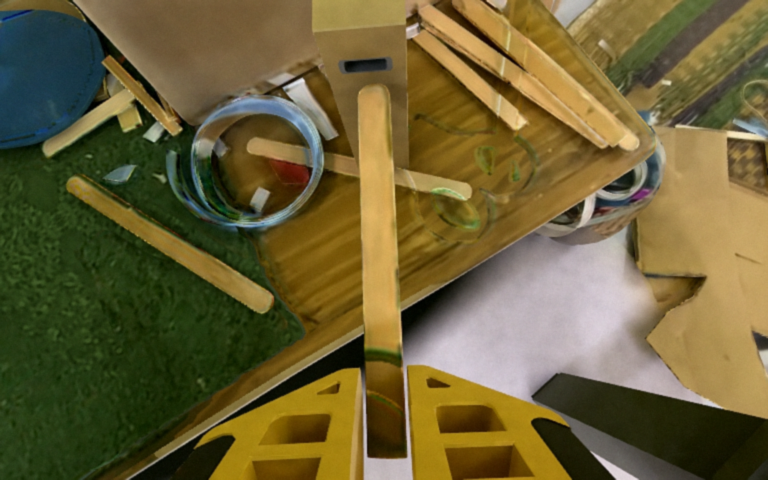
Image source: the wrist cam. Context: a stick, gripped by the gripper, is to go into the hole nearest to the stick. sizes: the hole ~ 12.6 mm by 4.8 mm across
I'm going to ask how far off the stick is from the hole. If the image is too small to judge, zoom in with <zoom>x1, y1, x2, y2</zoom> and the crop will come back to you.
<zoom>280, 0, 430, 150</zoom>
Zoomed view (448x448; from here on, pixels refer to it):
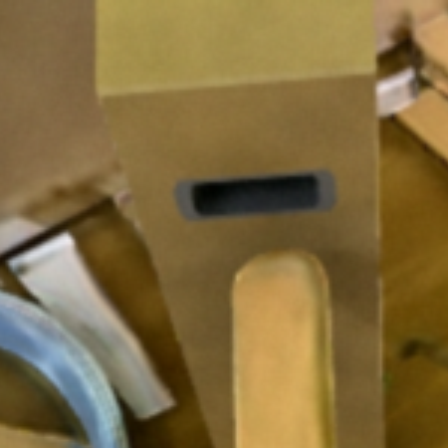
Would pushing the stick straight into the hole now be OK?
Not yet. Turn the stick 6° clockwise, as seen from its rear end. Shift the stick 2.1 mm left and 3.9 mm toward the camera. Then push it straight in.
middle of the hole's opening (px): x=255, y=196
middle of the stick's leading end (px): x=279, y=251
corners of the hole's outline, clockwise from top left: x=187, y=184, x=318, y=173, x=321, y=207, x=196, y=217
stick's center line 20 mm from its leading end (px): x=285, y=433
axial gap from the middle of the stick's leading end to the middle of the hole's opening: 3.5 mm
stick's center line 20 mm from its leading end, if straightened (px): x=284, y=432
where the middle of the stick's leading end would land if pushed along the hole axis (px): x=278, y=221
